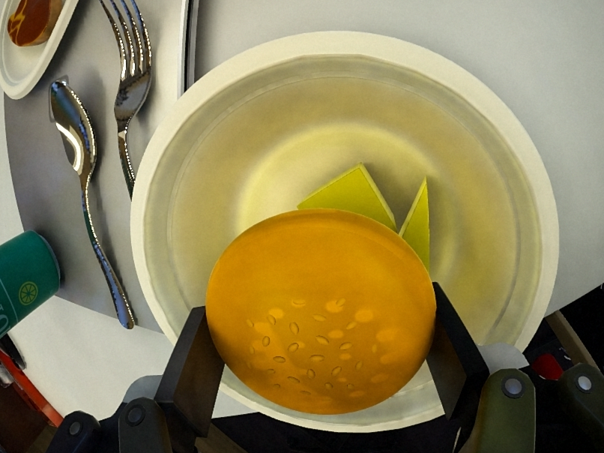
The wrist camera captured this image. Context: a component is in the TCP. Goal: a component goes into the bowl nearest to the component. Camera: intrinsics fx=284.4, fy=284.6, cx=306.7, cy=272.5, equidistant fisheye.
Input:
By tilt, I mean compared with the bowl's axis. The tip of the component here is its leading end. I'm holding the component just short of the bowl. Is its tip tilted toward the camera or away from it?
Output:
Away from the camera.

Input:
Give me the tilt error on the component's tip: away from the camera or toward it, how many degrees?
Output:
Away from the camera, 5.7°

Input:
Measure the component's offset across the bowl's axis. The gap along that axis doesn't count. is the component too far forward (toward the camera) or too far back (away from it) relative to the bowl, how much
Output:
too far back, 3.6 mm

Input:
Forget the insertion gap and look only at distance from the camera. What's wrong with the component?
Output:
Too far from the camera.

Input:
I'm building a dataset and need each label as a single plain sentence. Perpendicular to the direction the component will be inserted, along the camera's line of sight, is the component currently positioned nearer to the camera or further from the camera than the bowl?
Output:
It is positioned further from the camera.
